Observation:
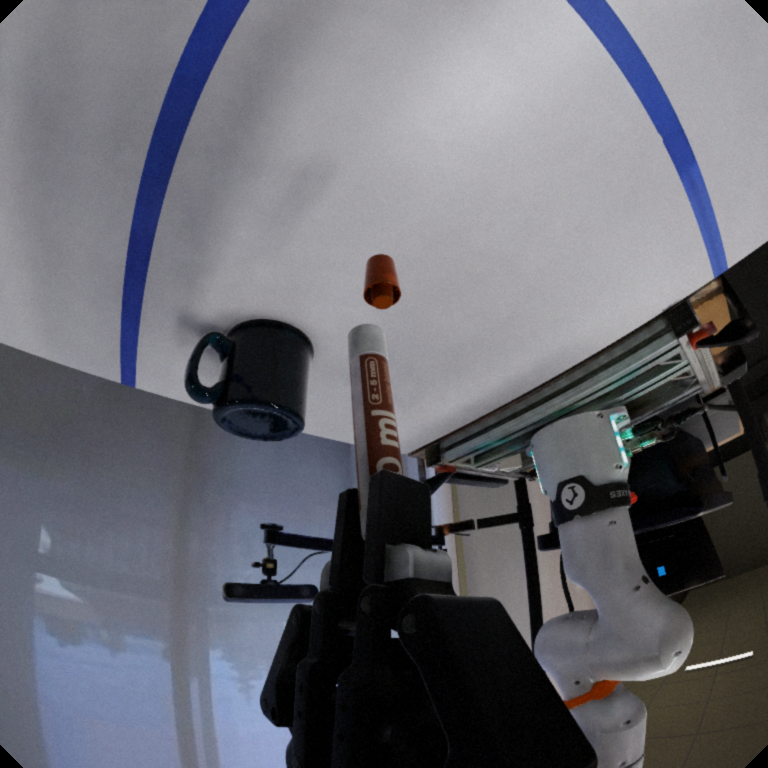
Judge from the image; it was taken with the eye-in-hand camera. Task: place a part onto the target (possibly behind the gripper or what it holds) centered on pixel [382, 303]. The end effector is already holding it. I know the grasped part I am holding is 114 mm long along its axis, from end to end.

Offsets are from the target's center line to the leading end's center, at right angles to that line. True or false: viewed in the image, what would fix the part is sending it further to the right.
True
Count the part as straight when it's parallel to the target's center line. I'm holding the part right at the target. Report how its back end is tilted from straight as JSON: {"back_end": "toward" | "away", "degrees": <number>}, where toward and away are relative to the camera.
{"back_end": "toward", "degrees": 3}
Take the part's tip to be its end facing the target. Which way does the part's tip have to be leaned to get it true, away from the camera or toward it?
Toward
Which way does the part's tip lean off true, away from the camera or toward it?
Away
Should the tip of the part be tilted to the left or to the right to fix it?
The tip should be tilted to the right.
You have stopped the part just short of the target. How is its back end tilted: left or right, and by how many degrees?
Right, 3°
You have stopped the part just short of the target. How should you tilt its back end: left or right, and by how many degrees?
Left, 3°
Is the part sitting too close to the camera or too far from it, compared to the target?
Too far
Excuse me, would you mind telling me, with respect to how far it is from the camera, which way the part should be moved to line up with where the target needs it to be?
Nearer the camera
